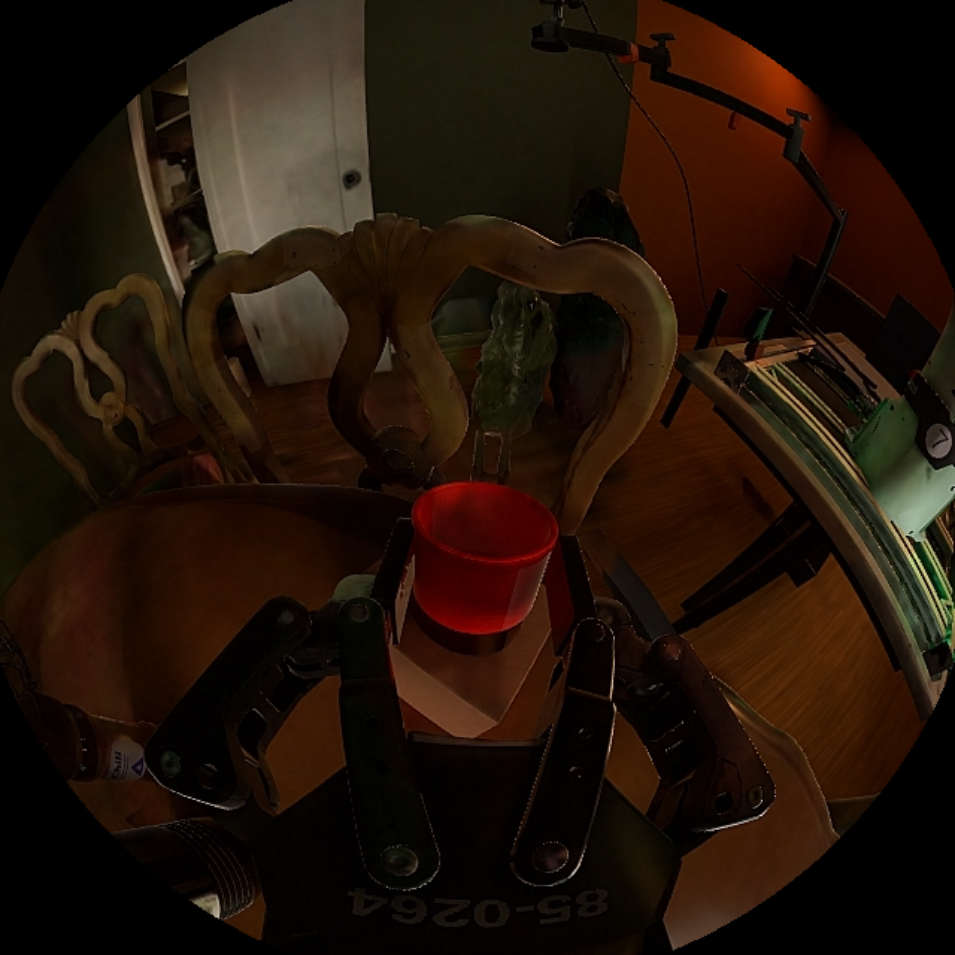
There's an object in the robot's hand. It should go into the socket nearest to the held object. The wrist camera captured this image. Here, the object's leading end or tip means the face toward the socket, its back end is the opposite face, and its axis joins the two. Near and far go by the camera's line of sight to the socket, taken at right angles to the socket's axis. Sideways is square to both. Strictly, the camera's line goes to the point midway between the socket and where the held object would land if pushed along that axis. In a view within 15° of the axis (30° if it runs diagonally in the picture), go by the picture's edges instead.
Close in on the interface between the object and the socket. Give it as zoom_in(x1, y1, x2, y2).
zoom_in(370, 460, 580, 670)
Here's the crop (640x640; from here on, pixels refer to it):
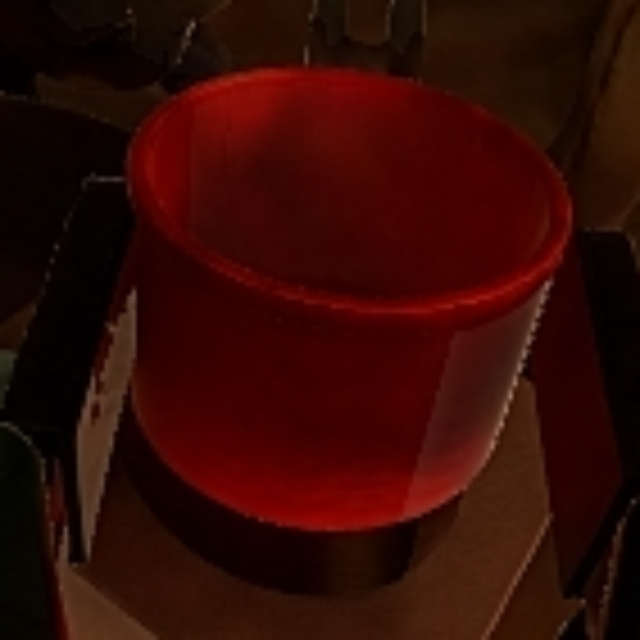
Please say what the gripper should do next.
Tilt the object's back end 16° right and 3° towards the camera, pivoting on its leading end. Shift the object 1.4 mm towards the camera. Then slide it straight in.
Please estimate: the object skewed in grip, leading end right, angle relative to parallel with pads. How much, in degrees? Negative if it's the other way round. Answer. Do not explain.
0
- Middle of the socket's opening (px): [294, 430]
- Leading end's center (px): [316, 391]
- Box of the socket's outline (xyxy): [113, 288, 461, 595]
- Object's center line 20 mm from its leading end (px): [335, 274]
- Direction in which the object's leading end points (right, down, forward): [-0.12, 0.89, 0.43]
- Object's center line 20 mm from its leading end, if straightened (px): [373, 298]
